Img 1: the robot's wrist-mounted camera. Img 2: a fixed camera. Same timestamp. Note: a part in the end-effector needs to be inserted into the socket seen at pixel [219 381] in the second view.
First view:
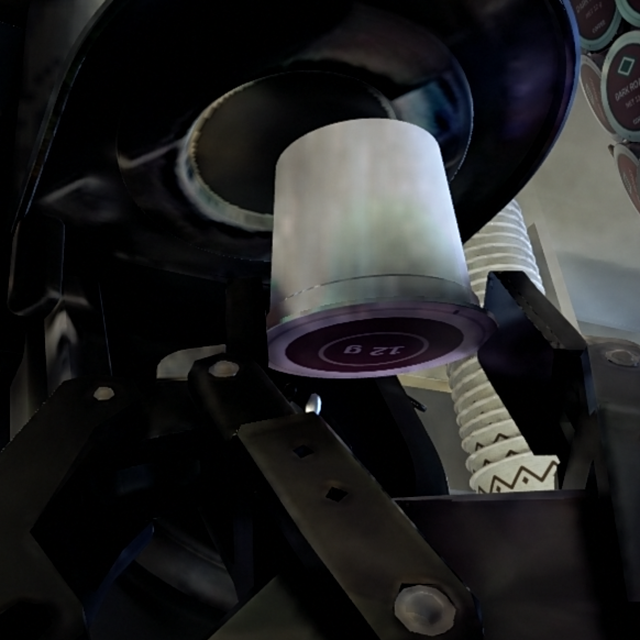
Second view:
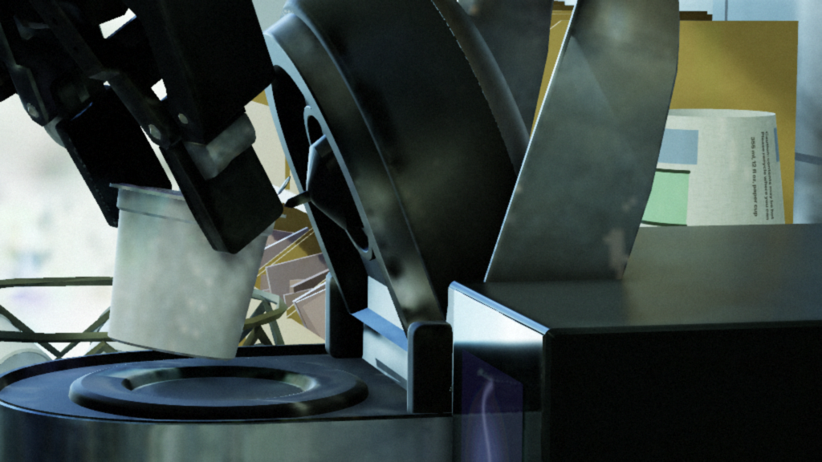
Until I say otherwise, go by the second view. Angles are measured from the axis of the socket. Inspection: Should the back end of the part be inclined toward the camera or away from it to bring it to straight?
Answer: The back end should be inclined 5° toward the camera.
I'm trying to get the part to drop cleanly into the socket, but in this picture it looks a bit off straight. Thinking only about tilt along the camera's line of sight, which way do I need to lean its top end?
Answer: Toward the camera
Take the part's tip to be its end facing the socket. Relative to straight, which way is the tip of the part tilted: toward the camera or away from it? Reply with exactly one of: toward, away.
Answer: toward
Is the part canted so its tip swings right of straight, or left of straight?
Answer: Left
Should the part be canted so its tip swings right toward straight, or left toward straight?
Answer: Right
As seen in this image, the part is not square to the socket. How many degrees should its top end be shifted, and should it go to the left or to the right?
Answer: 10 degrees, to the left
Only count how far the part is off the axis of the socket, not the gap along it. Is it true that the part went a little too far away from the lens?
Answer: Yes
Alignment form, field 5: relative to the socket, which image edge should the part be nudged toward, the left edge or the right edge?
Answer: Right edge
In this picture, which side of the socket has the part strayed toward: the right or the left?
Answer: It has strayed toward the left.
